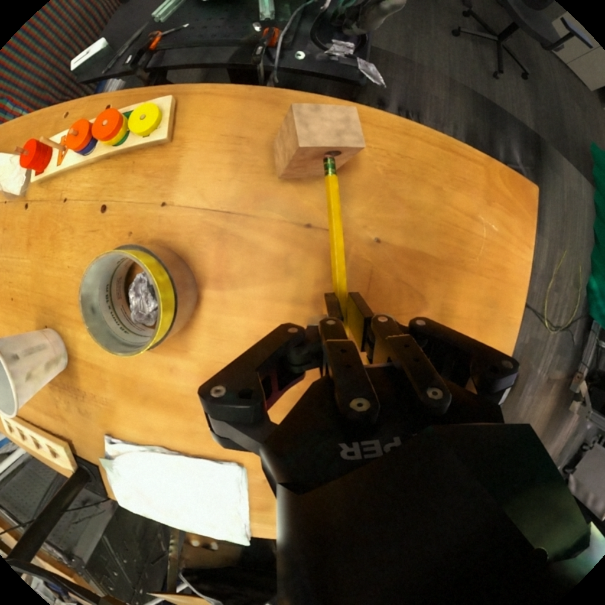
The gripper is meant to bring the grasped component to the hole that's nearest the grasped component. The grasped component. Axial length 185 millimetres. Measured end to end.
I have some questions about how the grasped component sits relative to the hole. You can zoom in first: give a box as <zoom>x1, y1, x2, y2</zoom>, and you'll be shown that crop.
<zoom>270, 120, 370, 220</zoom>
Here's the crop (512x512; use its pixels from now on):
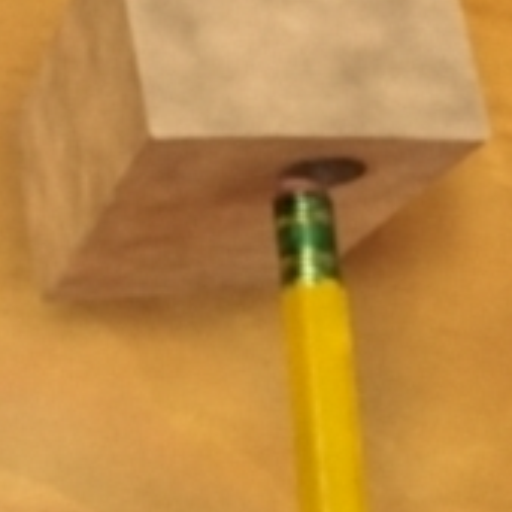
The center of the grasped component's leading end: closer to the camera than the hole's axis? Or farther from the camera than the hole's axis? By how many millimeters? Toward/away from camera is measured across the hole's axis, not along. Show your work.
Leading end at [300, 182], hole at [320, 174]
Gap along the axis ≈ 0.7 mm
Pushed straight in, it lands at [299, 177]
Its miss has a component of 0.0 px farther from the camera
Scale that way ≈ 2.3 px/mm
Offset = 0.0 / 2.3 = 0.0 mm
Answer: 0.0 mm
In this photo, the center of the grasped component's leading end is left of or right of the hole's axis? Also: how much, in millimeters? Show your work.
Leading end at [300, 182], hole at [320, 174]
Gap along the axis ≈ 0.7 mm
Pushed straight in, it lands at [299, 177]
Its miss has a component of 20.7 px left
Scale that way ≈ 7.05 px/mm
Offset = 20.7 / 7.05 = 2.9 mm
Answer: Left, 2.9 mm
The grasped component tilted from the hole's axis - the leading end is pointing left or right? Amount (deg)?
Right, 4°
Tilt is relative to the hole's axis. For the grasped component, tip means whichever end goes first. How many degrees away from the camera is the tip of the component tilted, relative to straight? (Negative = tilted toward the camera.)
13°
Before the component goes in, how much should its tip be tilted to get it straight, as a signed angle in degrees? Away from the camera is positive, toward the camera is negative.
-13°
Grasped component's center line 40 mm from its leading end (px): [325, 433]
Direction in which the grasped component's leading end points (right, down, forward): [-0.05, -1.00, 0.03]
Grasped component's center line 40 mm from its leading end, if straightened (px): [349, 447]
